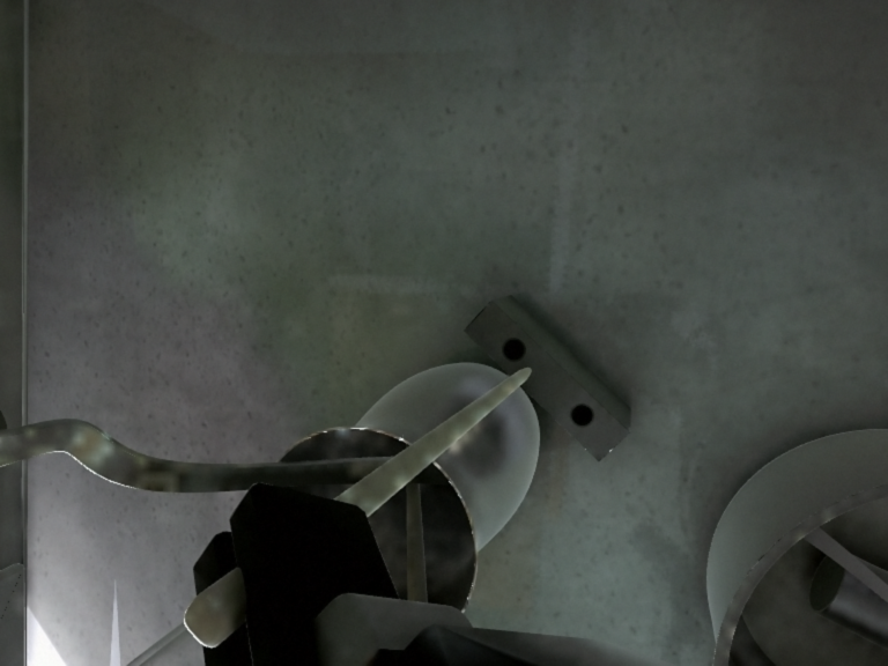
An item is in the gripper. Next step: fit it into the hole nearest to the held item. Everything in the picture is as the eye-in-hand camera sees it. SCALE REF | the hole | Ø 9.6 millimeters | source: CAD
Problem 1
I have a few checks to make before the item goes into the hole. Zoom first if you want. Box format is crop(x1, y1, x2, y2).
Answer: crop(470, 310, 590, 430)
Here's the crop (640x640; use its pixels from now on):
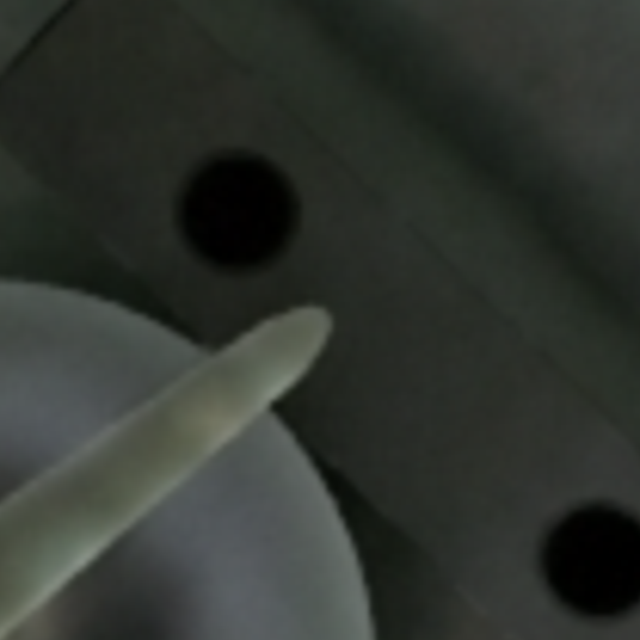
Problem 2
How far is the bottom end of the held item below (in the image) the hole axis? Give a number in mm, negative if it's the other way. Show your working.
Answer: Leading end at (317, 321), hole at (236, 212)
Gap along the axis ≈ 9.5 mm
Pushed straight in, it lands at (334, 304)
Its miss has a component of 87.9 px toward the bottom of the picture
Scale that way ≈ 11.26 px/mm
Offset = 87.9 / 11.26 = 7.8 mm
Answer: 7.8
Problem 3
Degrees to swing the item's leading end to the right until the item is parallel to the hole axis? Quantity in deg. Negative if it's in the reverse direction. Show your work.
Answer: Leading end at (317, 321)
50 mm back along its center line: (193, 418)
If it were straight, that would be at (213, 428)
The difference has a component of 20.2 px to the left
At about 13.8 px/mm, that's 20.2 / 13.8 = 1.5 mm
Its back end leans asin(1.5 / 50) = 2° that way, so its leading end points to the right
Answer: -2
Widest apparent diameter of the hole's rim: 110 px
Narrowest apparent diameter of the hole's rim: 106 px
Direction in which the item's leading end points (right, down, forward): [0.30, -0.09, 0.95]
